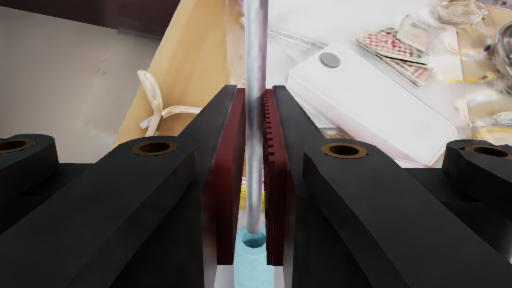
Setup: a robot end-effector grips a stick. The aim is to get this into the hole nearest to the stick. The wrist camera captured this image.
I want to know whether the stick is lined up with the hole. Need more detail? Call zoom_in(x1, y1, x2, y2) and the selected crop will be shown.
zoom_in(190, 150, 310, 270)
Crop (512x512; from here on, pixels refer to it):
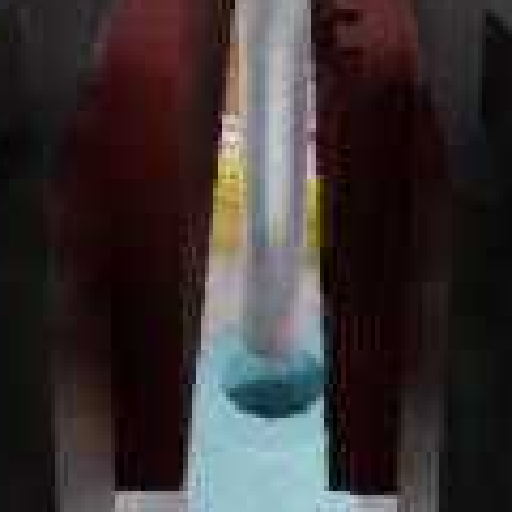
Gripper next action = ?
Tilt the stick's rear end 8.4° to the far side, pivoting on its leading end. Move the stick 5.2 mm to the near side. Then slide it straight in.
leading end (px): (271, 335)
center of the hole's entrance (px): (273, 379)
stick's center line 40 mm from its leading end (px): (274, 83)
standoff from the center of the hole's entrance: 1.4 mm
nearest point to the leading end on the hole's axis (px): (273, 370)
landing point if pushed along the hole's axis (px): (271, 344)
